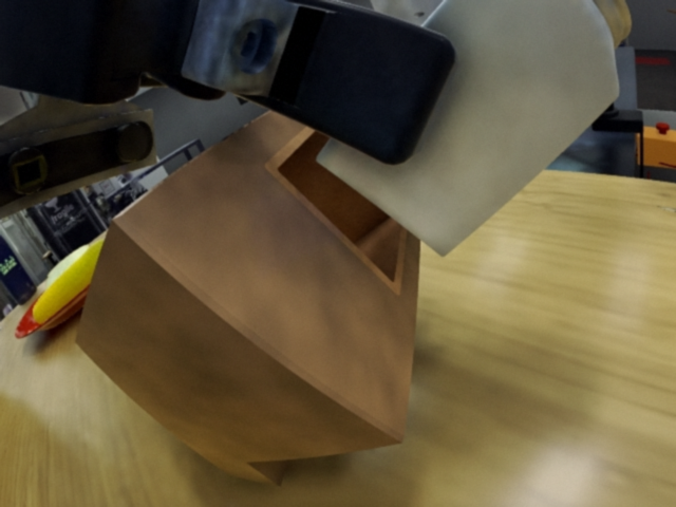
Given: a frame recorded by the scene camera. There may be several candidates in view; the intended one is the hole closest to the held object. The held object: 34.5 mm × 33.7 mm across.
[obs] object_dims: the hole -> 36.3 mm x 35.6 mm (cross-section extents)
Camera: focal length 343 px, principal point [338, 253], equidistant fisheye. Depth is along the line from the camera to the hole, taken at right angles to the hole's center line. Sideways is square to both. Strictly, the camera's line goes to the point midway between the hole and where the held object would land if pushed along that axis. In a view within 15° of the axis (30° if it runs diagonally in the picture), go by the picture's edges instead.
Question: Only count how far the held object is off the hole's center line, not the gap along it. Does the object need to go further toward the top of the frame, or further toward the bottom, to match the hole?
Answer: Further toward the top

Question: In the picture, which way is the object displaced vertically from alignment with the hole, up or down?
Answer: Down

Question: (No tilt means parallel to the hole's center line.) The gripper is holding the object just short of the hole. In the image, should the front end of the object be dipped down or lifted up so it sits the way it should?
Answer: up

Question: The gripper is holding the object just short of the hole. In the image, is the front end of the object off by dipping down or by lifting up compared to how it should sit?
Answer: down

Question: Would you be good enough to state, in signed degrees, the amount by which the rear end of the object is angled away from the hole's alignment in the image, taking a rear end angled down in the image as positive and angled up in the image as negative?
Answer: -9°

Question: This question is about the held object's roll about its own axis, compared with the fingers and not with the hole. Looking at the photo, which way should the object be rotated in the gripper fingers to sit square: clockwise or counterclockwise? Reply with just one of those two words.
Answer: clockwise
